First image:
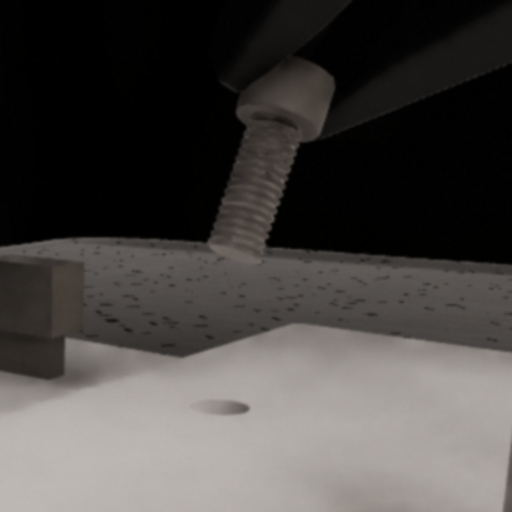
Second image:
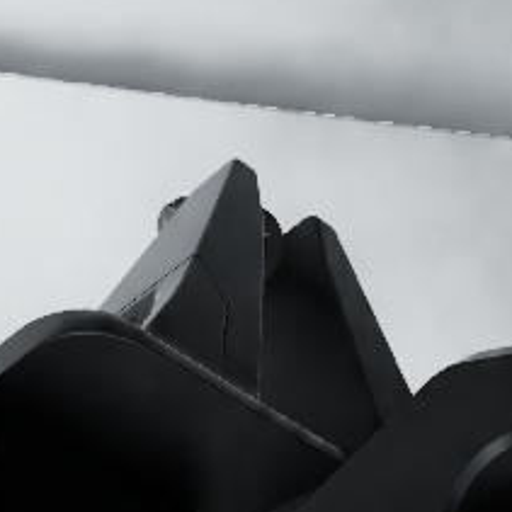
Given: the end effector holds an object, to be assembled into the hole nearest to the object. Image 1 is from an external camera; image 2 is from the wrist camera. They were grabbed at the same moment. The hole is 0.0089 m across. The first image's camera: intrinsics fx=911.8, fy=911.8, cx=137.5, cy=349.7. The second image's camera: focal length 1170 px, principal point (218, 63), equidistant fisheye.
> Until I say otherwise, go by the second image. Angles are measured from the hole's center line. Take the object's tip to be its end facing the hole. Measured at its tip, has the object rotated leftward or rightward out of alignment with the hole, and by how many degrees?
Leftward, 21.8°
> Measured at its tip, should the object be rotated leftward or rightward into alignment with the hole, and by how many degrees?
Rightward, 21.8°
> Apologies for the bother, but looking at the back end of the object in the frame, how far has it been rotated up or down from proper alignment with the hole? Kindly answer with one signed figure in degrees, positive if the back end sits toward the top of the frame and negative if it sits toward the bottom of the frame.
-7.9°
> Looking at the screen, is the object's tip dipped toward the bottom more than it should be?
No
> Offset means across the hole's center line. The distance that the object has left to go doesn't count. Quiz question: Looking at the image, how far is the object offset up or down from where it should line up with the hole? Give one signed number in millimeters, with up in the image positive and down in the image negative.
-1 mm
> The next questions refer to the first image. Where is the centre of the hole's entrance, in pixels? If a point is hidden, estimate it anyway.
(219, 405)
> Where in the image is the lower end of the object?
(233, 254)
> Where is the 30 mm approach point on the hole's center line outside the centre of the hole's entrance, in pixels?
(229, 205)
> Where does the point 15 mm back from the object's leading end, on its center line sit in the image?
(265, 157)
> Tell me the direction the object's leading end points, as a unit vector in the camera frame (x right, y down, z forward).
[-0.32, 0.94, -0.07]
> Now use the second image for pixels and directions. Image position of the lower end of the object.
(178, 222)
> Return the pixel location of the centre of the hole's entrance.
(185, 217)
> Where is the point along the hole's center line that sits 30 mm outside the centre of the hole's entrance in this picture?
(182, 214)
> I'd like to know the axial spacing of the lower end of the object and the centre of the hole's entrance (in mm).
23
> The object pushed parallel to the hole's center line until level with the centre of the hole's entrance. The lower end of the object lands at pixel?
(181, 224)
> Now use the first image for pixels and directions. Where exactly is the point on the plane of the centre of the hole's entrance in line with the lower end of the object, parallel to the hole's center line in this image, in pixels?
(225, 408)
